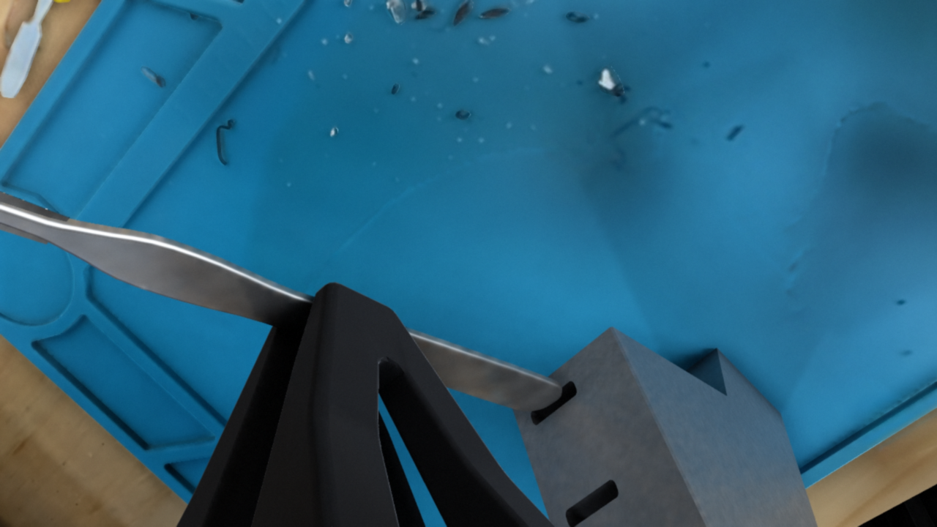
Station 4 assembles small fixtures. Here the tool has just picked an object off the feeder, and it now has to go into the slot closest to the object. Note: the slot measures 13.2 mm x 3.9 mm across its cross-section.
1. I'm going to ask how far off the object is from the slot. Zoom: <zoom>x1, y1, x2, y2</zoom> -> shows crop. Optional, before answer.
<zoom>380, 270, 620, 510</zoom>
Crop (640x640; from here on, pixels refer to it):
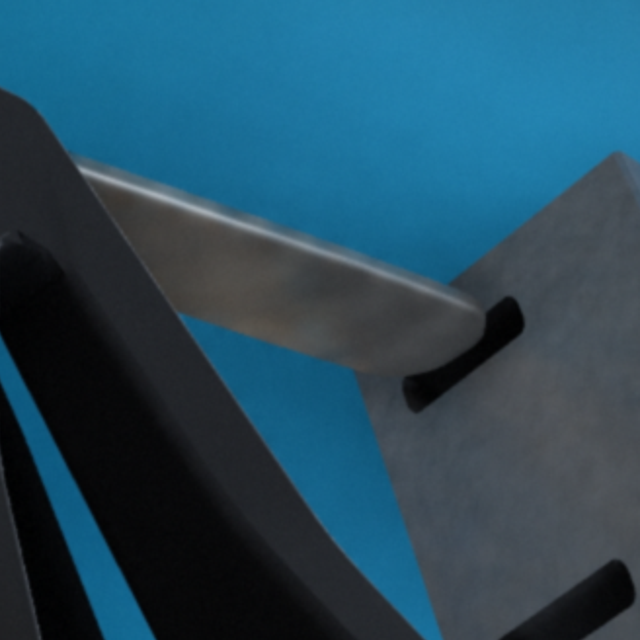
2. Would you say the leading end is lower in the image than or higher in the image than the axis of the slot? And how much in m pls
higher, 0.0004 m
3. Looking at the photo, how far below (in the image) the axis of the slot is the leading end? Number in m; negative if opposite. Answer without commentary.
-0.0004
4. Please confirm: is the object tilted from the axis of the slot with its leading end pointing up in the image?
yes
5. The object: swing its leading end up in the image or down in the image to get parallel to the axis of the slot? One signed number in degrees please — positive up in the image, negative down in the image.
-4
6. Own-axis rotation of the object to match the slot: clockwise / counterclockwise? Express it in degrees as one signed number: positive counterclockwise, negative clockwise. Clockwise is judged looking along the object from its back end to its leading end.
3
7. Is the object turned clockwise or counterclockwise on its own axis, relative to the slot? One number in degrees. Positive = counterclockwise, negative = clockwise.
-3
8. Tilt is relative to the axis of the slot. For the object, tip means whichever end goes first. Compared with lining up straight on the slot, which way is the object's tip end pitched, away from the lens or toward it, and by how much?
Away from the lens, 9°
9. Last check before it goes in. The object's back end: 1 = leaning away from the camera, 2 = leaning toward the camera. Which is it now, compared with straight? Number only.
2
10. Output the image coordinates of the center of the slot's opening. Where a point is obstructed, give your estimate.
[462, 355]
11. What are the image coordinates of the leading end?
[459, 348]
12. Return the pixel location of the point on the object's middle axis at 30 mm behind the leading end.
[234, 270]
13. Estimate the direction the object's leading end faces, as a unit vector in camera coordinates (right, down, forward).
[0.62, 0.31, 0.72]
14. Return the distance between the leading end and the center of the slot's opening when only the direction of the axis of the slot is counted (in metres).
0.0006 m
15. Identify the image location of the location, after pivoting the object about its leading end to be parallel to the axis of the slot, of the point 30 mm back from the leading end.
[203, 225]
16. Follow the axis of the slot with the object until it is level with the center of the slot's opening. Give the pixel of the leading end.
[463, 350]
